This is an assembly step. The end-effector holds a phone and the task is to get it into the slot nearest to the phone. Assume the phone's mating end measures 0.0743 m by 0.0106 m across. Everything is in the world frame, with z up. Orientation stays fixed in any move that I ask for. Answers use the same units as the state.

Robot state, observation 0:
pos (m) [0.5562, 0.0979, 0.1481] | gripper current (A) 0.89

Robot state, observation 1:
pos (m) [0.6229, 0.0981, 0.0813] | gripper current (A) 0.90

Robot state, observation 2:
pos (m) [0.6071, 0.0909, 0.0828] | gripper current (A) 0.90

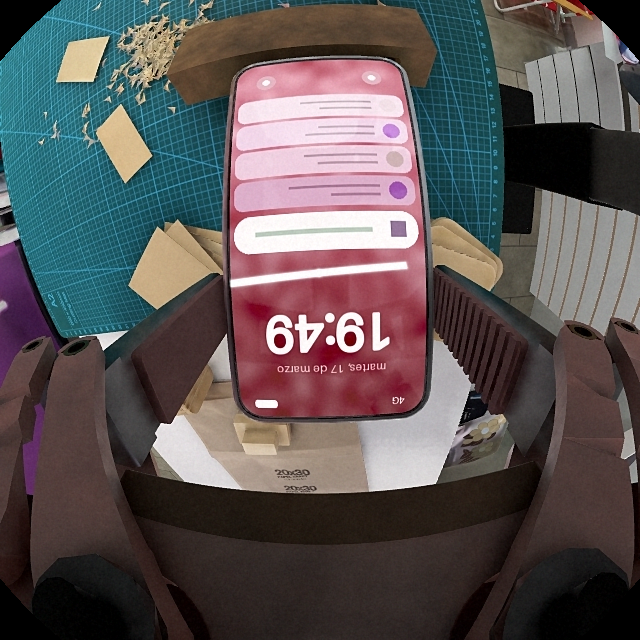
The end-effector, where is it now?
[0.6071, 0.0909, 0.0828]

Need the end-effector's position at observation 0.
[0.5562, 0.0979, 0.1481]

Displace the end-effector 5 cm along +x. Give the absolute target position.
[0.6571, 0.0909, 0.0828]
